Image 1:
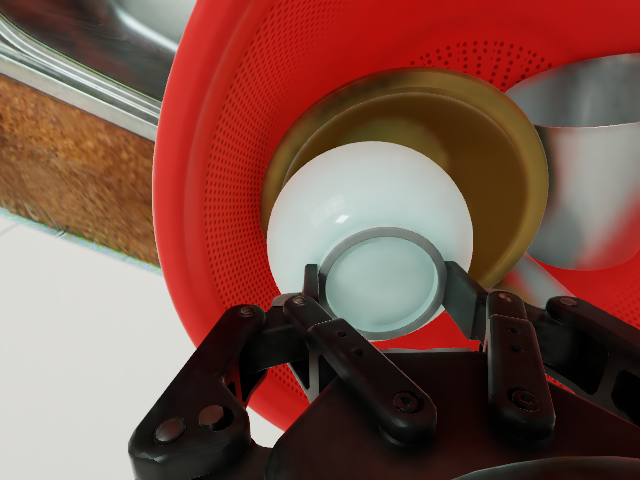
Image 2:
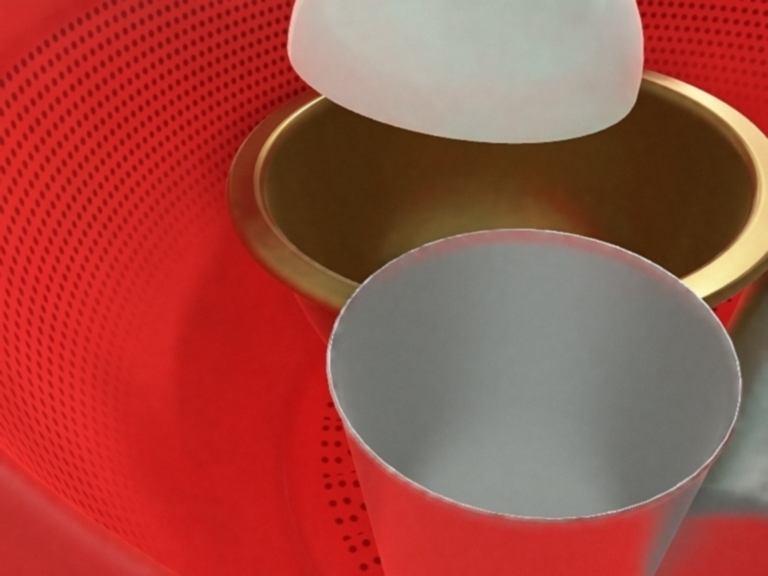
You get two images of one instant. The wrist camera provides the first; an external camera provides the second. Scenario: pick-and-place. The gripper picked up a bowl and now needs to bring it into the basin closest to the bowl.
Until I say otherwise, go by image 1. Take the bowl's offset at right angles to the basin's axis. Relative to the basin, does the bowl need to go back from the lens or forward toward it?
Back from the lens, 8 mm.
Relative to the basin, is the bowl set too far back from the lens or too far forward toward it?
Too far forward toward the lens, 8 mm.
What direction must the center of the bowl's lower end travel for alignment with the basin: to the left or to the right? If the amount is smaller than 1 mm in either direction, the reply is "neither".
right
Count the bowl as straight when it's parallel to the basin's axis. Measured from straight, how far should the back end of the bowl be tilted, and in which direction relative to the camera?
7°, away from the camera
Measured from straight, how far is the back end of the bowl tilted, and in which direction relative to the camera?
7°, toward the camera
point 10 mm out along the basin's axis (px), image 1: [400, 231]
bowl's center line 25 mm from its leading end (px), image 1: [371, 259]
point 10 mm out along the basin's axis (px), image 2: [499, 128]
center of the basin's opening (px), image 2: [498, 153]
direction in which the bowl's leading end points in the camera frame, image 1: [-0.01, -0.40, 0.92]
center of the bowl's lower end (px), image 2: [461, 63]
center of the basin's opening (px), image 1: [397, 224]
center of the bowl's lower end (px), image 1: [365, 242]
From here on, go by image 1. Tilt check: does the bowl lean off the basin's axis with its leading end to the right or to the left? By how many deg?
6° left
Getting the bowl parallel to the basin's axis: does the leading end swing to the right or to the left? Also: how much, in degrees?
6° right
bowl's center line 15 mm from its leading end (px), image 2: [468, 22]
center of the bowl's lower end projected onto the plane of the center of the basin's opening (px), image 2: [460, 127]
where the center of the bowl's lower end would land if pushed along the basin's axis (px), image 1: [363, 222]
